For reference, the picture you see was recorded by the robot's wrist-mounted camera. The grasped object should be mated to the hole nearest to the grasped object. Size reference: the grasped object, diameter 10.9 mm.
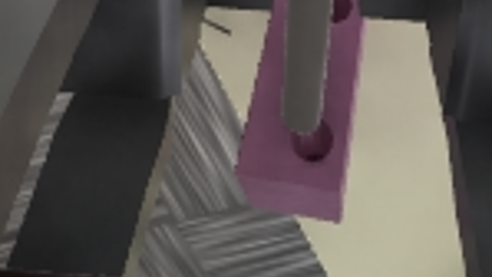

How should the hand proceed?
Tilt the grasped object's back end 8.6° left and 19.1° toward the camera, pivoting on its leading end. Move the grasped object 2.4 mm right and 1.3 mm toward the camera. Then slide it straight in.
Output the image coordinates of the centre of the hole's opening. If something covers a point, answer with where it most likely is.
(312, 139)
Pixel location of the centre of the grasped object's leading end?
(300, 119)
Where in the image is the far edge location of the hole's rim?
(308, 117)
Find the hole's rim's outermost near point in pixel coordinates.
(315, 161)
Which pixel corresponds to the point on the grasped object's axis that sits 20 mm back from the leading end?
(304, 69)
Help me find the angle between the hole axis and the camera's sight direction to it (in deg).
15.8°
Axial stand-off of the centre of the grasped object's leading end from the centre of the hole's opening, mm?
Unclear from this far: roughly 3 to 24 mm. A closer look would help.
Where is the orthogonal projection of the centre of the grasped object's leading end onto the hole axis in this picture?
(310, 123)
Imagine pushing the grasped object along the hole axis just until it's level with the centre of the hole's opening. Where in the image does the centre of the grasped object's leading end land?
(303, 136)
